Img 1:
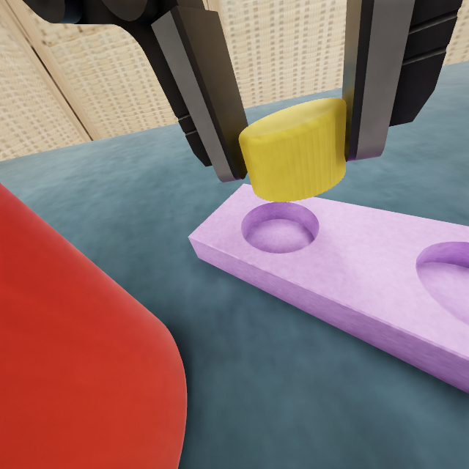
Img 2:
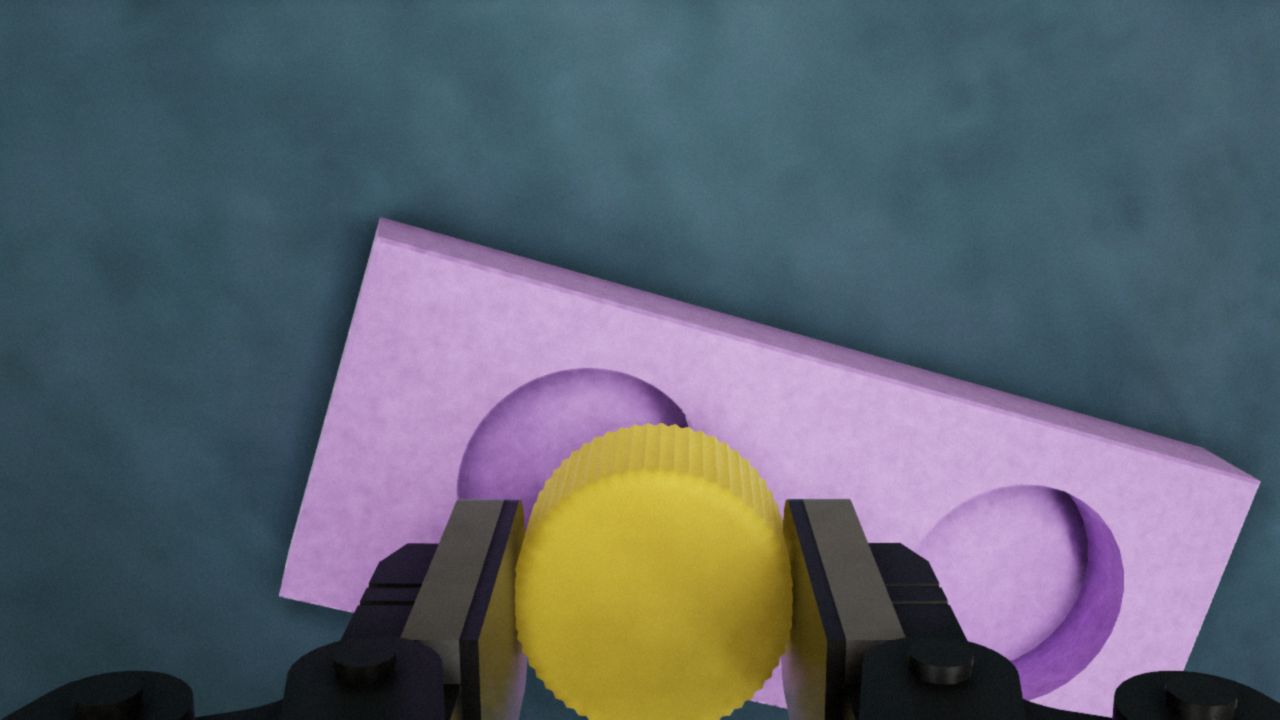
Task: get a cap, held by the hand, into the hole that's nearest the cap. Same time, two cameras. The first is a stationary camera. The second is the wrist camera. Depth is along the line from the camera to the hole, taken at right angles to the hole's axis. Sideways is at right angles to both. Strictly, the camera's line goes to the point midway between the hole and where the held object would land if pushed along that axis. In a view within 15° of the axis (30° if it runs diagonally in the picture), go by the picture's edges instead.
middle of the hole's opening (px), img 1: (278, 224)
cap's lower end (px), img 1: (295, 177)
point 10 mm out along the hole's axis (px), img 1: (278, 205)
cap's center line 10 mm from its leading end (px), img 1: (291, 148)
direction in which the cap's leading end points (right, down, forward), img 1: [0.33, 0.73, 0.60]
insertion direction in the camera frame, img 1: [0.17, 0.70, 0.69]
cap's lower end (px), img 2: (656, 547)
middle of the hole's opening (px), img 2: (584, 490)
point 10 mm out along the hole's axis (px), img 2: (593, 518)
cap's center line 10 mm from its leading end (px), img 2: (654, 578)
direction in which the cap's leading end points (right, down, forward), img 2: [0.03, -0.21, 0.98]
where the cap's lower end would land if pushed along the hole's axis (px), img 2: (629, 486)
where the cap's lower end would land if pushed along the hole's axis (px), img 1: (292, 224)

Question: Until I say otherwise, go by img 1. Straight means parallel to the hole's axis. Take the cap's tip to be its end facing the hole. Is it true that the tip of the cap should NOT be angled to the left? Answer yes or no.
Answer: no

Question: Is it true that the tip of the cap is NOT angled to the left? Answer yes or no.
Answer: yes

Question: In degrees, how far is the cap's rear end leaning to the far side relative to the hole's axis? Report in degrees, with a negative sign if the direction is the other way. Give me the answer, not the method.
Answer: 3

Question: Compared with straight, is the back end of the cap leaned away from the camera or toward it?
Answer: Away from the camera

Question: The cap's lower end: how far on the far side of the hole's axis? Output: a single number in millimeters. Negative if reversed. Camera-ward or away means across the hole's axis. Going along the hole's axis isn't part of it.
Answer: -0.2

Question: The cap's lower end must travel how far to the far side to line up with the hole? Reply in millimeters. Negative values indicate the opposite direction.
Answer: 0.2
